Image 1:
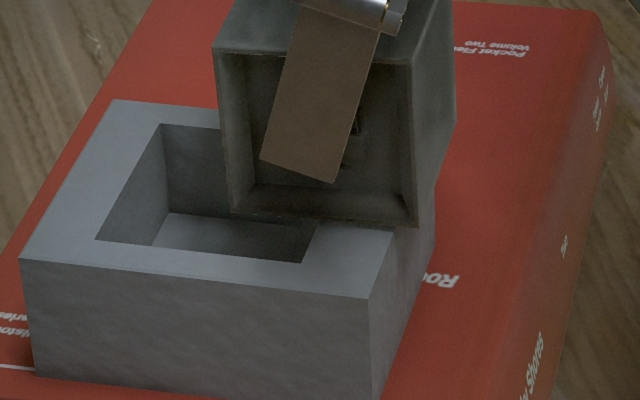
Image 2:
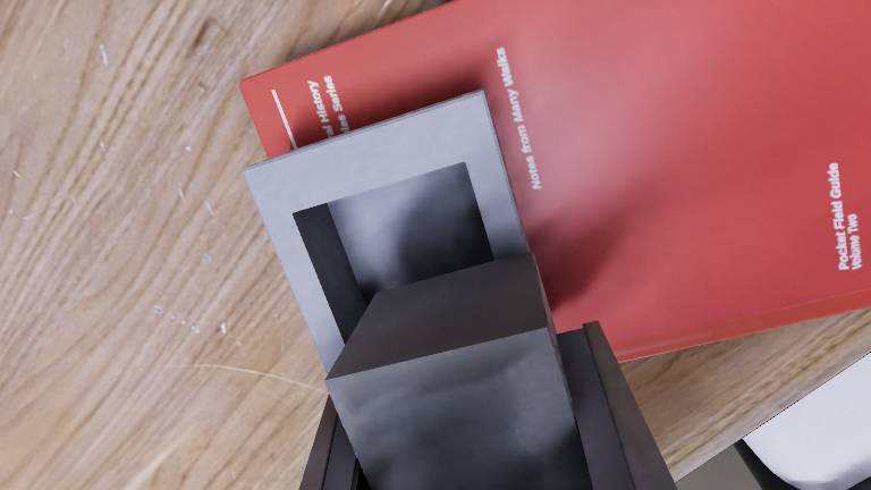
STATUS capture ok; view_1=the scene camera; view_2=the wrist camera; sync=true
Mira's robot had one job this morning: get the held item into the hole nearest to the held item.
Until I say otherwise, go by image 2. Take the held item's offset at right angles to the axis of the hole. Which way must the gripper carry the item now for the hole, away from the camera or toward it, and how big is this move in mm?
Toward the camera, 19.5 mm.
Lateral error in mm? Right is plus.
28.6 mm
